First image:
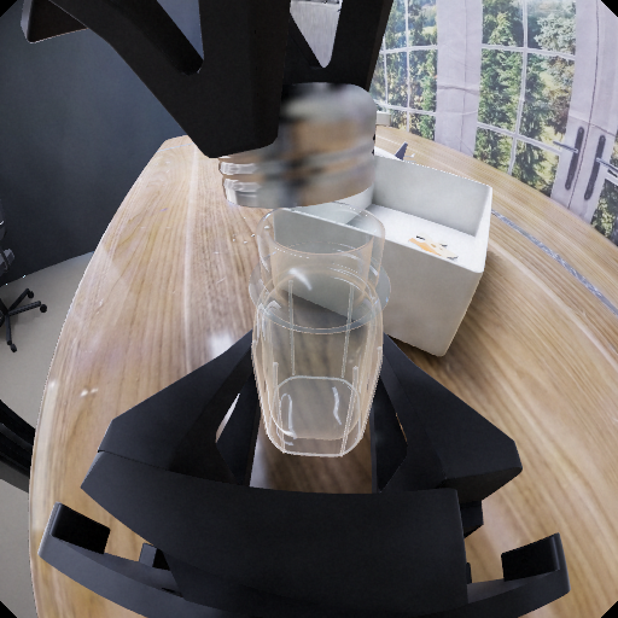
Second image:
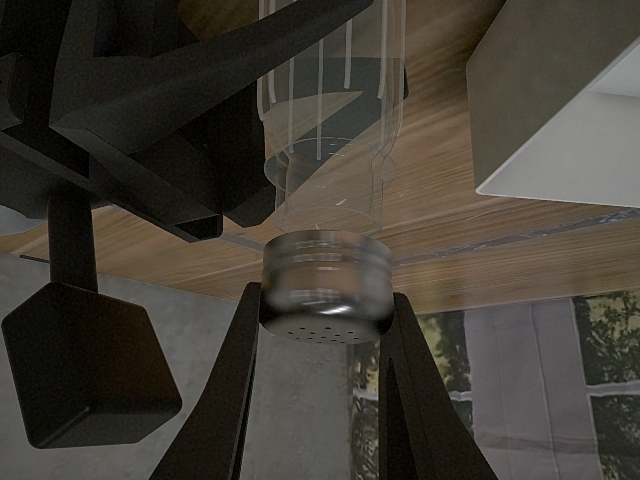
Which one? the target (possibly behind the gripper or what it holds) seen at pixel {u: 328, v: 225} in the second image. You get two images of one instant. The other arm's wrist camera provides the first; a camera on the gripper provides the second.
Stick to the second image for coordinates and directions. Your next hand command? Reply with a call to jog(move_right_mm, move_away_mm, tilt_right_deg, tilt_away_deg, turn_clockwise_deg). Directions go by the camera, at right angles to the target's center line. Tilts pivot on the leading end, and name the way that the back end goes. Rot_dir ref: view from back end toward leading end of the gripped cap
jog(0.0, 5.5, 1, 5, 0)
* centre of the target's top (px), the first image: (321, 224)
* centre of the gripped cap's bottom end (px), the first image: (298, 179)
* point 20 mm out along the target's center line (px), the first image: (322, 139)
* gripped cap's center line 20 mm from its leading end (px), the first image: (288, 90)
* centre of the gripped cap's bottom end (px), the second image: (327, 255)
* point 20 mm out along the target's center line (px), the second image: (326, 296)
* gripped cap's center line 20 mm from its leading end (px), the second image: (323, 332)
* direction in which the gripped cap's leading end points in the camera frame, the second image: [0.06, -0.92, 0.39]
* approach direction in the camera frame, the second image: [0.03, -0.95, 0.32]
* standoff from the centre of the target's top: 10.4 mm
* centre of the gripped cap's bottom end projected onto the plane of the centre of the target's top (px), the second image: (328, 218)
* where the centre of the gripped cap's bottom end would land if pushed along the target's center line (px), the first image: (299, 220)
